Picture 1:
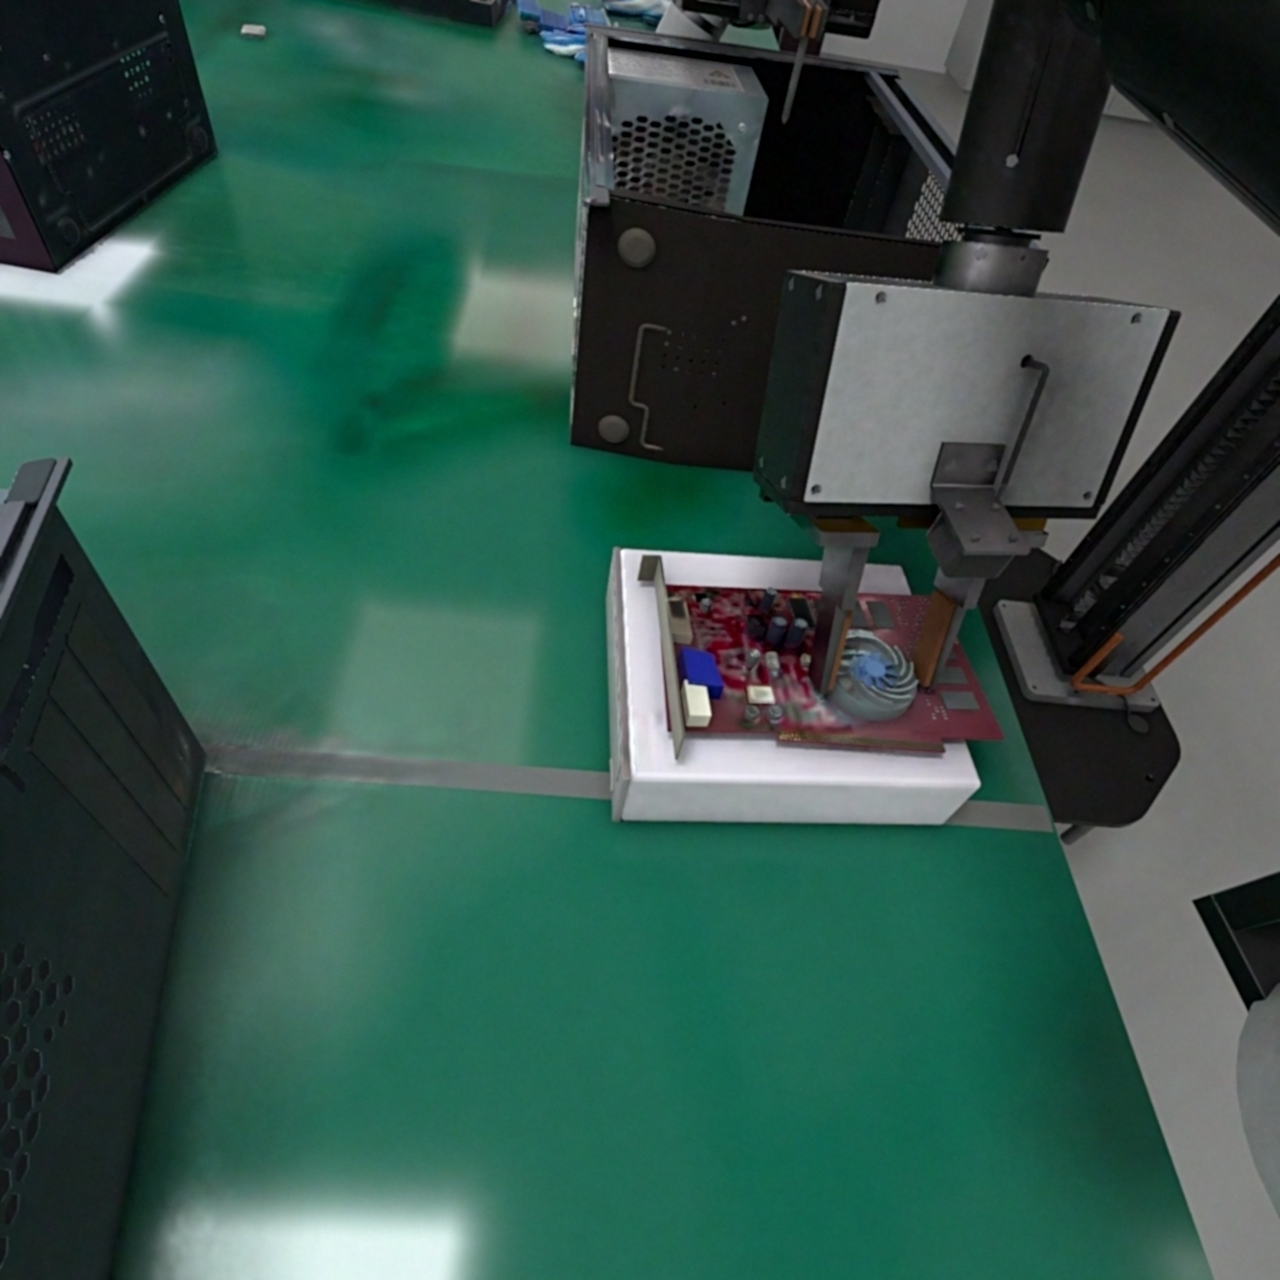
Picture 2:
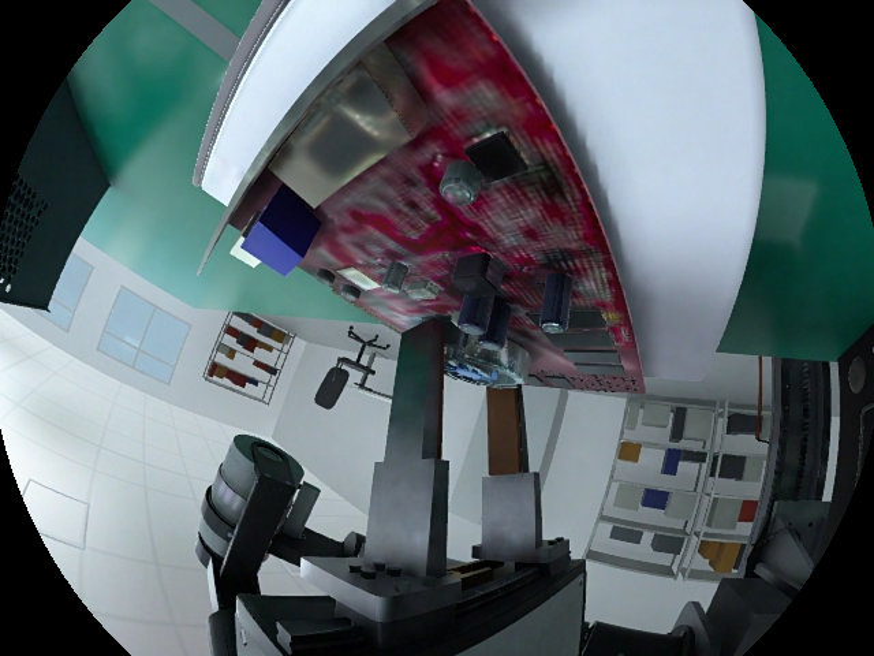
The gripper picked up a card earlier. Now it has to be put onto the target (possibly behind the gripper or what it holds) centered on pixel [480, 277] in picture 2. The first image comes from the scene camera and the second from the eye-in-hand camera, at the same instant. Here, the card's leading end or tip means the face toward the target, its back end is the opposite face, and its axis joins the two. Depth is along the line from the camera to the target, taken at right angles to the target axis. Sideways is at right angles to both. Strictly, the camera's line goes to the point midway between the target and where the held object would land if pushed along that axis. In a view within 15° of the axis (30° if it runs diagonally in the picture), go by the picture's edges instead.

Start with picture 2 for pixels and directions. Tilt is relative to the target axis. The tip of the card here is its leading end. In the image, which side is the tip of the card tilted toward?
Left
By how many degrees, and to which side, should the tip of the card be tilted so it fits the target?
2° to the right
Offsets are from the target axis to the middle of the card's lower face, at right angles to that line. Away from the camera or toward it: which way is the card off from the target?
away
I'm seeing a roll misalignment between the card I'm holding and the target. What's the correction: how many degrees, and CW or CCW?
3° CW
